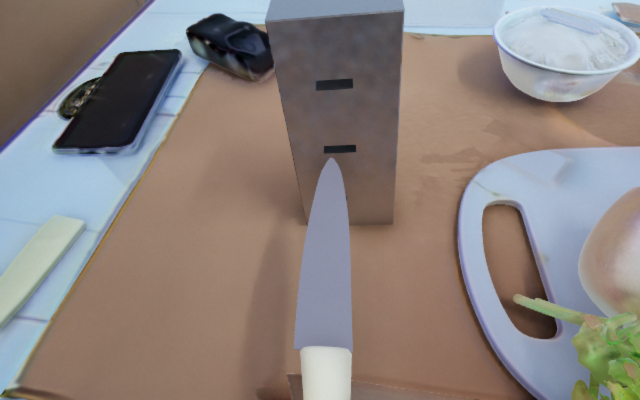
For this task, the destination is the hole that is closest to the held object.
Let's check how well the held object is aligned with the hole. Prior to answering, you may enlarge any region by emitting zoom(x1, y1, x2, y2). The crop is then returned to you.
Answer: zoom(270, 100, 390, 220)
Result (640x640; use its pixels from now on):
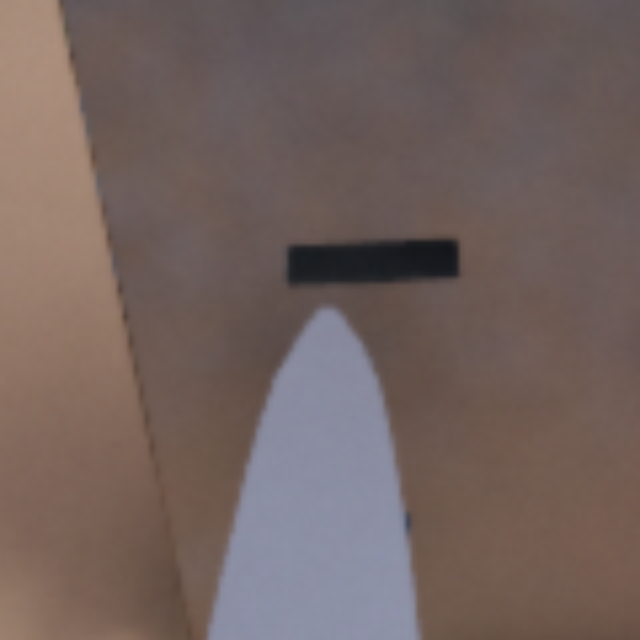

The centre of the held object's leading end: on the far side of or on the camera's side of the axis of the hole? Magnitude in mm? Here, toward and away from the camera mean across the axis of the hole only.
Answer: 5.7 mm to the camera's side

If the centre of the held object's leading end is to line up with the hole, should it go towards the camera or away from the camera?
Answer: Away

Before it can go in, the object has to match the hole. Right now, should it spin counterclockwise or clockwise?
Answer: counterclockwise

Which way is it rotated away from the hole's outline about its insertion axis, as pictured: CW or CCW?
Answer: CW

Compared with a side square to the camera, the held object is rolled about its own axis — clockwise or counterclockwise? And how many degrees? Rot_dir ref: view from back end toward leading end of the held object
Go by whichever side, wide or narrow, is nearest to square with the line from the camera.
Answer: 5.2° clockwise

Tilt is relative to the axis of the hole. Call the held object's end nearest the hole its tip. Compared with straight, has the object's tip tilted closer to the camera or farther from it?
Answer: Closer to the camera.

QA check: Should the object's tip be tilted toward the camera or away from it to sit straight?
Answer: The tip should be tilted 3.4° away from the camera.
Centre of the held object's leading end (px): [328, 309]
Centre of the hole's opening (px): [370, 263]
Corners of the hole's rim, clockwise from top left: [281, 246], [457, 238], [459, 279], [286, 287]
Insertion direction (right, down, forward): [0.04, -0.75, 0.66]
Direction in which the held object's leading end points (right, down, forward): [0.05, -0.79, 0.62]
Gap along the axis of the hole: 13.6 mm
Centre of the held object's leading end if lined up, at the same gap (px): [369, 351]
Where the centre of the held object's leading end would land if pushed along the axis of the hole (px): [331, 220]
